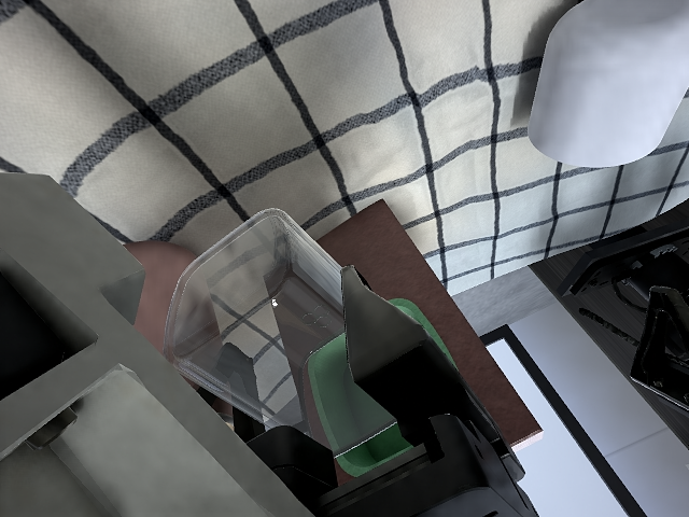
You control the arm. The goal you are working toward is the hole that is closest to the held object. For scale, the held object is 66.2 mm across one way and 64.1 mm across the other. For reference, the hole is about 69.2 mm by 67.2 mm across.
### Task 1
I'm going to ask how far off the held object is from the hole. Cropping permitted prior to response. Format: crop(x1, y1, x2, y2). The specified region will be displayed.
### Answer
crop(210, 177, 550, 517)
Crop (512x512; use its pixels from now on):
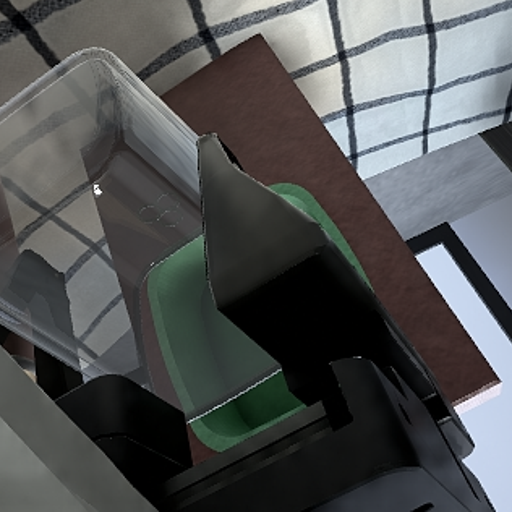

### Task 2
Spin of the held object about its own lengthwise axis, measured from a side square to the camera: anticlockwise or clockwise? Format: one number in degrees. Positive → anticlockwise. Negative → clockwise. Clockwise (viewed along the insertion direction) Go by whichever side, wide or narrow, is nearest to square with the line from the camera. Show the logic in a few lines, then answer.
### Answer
Across its leading end, its midline runs from (139, 350) to (298, 251)
Square to the camera, that would run from (155, 388) to (272, 223)
So it's rolled about 29° clockwise
So: -29

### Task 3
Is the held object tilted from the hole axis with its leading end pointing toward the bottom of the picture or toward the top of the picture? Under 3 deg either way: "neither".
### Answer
down

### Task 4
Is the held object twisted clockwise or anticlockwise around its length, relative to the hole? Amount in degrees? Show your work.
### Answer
Across its leading end, its midline runs from (139, 350) to (298, 251)
Matched to the hole, that would run from (139, 350) to (299, 252)
So it's rolled about 1° anticlockwise
So: 1 deg anticlockwise

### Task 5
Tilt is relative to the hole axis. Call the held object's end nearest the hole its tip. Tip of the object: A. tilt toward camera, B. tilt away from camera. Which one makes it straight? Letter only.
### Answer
B

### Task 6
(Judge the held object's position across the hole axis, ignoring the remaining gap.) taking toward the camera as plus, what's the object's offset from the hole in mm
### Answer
-8.9 mm

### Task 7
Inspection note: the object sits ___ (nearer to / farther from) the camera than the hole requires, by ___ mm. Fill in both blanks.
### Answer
Farther from, 8.9 mm
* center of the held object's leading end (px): (216, 302)
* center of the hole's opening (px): (254, 305)
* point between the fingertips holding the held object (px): (124, 207)
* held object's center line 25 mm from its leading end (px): (175, 269)
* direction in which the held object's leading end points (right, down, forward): [0.54, 0.61, 0.59]
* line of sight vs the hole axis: 23 deg
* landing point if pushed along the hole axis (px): (227, 307)
